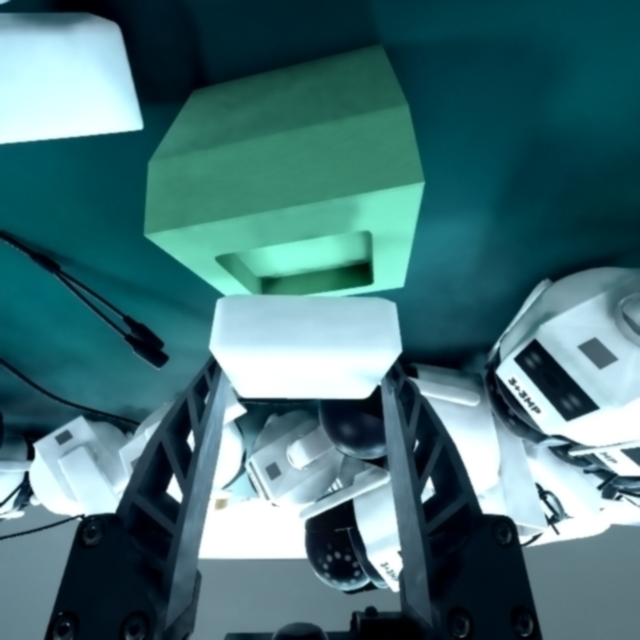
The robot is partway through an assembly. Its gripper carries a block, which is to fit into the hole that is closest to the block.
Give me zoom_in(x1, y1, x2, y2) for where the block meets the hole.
zoom_in(80, 90, 450, 460)
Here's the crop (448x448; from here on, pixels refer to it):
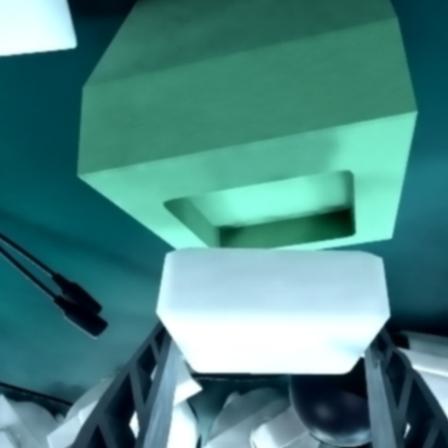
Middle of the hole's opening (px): (272, 221)
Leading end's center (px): (274, 288)
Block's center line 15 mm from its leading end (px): (273, 333)
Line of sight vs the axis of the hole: 66°
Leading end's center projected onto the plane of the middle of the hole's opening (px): (267, 207)
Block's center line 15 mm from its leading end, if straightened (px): (278, 335)
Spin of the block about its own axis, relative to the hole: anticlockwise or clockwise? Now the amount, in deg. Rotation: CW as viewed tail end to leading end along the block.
Clockwise, 14°
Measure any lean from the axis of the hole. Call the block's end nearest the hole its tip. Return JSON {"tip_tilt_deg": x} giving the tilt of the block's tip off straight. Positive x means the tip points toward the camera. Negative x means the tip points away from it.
{"tip_tilt_deg": -12}
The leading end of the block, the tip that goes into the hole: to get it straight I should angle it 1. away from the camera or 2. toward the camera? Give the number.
2
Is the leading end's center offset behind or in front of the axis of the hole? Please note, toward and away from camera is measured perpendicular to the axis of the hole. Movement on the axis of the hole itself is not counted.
In front
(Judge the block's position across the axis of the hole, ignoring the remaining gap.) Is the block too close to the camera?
Yes.
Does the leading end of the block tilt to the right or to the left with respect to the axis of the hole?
Right
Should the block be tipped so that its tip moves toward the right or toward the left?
Its tip should move toward the left.
